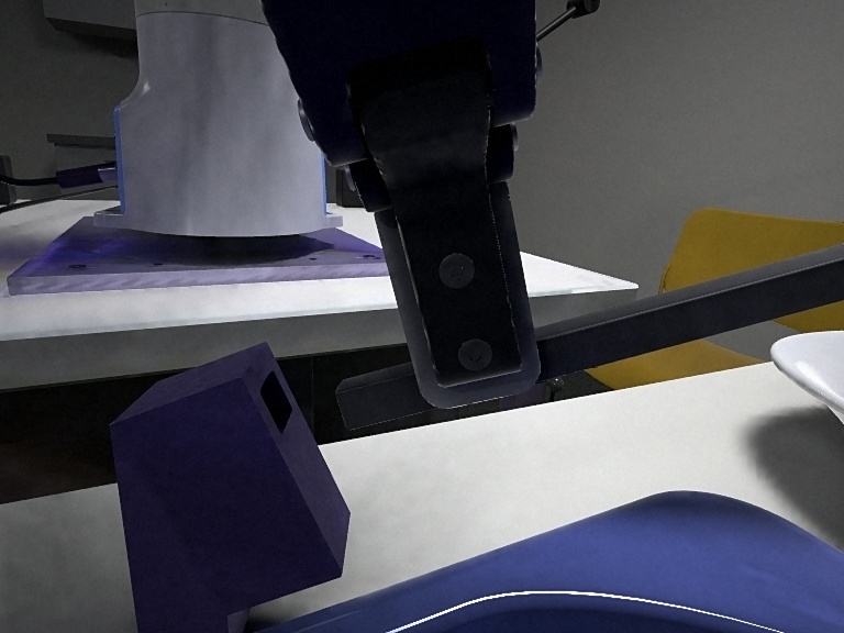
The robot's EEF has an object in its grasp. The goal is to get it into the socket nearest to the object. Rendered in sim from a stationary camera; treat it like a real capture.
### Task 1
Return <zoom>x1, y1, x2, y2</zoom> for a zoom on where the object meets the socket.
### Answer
<zoom>210, 350, 420, 560</zoom>
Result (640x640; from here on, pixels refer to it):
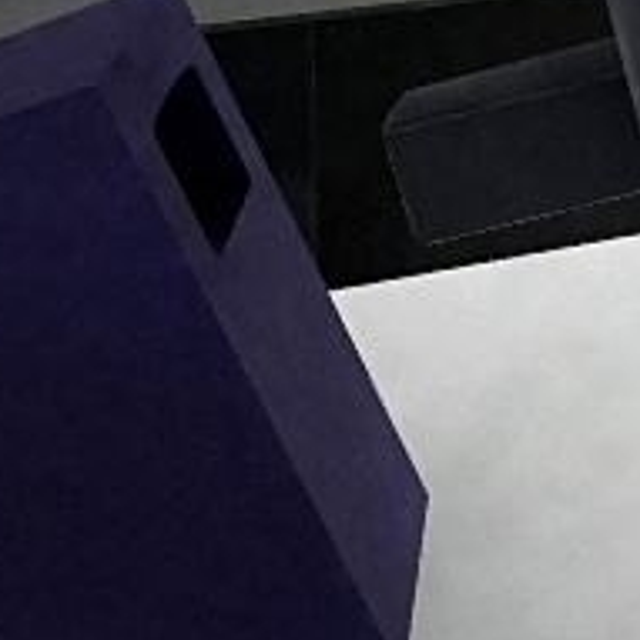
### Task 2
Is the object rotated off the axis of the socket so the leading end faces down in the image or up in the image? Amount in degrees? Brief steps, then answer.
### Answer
Leading end at [408, 167]
10 mm back along its center line: [555, 128]
If it were straight, that would be at [551, 116]
The difference has a component of 12.3 px down in the image
At about 15.43 px/mm, that's 12.3 / 15.43 = 0.8 mm
Its rear end leans asin(0.8 / 10) = 5° that way, so its leading end points up in the image
Answer: Up, 5 degrees
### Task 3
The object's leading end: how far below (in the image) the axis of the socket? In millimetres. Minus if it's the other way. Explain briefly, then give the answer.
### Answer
Leading end at [408, 167], socket at [204, 155]
Gap along the axis ≈ 13.0 mm
Pushed straight in, it lands at [225, 232]
Its miss has a component of 80.4 px down in the image
Scale that way ≈ 15.1 px/mm
Offset = 80.4 / 15.1 = 5.3 mm
Answer: 5.3
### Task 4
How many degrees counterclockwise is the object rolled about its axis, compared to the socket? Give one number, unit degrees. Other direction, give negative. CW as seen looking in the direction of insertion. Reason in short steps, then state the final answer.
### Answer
Across its leading end, its midline runs from [389, 107] to [428, 226]
Matched to the socket, that would run from [388, 110] to [429, 222]
So it's rolled about 8° clockwise
Answer: -8
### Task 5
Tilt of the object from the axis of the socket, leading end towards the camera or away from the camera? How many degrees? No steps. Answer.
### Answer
0 degrees
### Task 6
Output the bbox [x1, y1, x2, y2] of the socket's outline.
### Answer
[148, 56, 253, 261]
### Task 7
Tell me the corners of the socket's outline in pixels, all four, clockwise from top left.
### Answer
[190, 56], [253, 181], [218, 261], [148, 124]
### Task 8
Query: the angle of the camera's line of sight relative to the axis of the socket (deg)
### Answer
69 degrees
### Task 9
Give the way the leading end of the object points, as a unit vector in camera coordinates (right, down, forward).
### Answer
[-0.96, 0.27, 0.07]
